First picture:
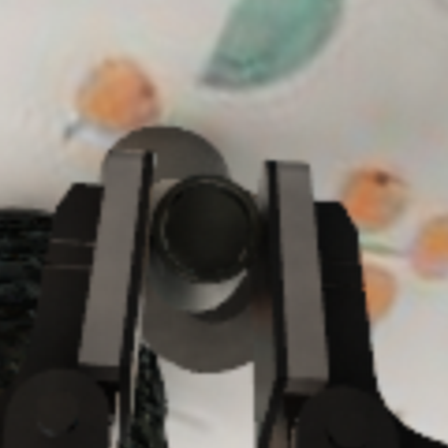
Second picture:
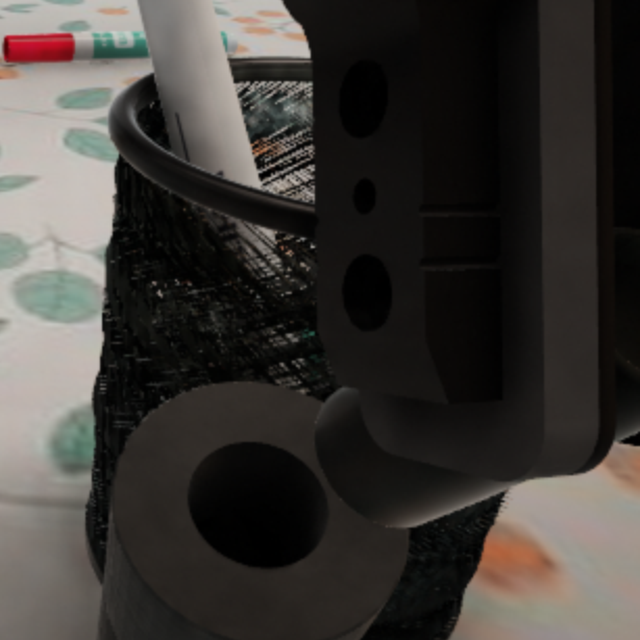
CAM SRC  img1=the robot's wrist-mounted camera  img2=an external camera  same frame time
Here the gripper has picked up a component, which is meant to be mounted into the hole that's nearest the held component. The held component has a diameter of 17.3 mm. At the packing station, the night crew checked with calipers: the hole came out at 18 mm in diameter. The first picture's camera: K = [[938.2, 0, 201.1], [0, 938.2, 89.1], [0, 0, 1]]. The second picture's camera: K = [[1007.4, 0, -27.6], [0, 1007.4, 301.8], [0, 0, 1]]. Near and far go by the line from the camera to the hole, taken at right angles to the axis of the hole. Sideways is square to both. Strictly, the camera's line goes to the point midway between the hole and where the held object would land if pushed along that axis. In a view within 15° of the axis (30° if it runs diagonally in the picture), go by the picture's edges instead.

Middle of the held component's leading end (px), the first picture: [193, 263]
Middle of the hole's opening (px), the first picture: [216, 278]
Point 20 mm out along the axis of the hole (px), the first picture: [250, 292]
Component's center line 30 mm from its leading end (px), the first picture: [203, 237]
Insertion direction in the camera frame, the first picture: [-0.30, 0.06, 0.95]
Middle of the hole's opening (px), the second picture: [257, 502]
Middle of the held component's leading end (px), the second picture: [382, 453]
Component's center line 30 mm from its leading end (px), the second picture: [573, 353]
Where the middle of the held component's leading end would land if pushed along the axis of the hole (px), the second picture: [348, 518]
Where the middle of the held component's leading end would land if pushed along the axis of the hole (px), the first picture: [168, 253]
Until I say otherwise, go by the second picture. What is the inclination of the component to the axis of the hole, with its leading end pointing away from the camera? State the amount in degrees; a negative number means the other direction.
0.5
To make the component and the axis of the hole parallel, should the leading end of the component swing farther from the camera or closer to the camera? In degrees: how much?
Closer, 0.5°
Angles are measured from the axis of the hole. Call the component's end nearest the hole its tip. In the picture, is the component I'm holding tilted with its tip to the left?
Yes
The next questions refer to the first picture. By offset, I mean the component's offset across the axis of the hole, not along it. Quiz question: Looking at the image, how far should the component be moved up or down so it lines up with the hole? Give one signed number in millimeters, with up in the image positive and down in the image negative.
-1.0 mm
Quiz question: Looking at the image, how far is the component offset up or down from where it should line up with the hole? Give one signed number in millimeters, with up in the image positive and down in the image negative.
+1.0 mm
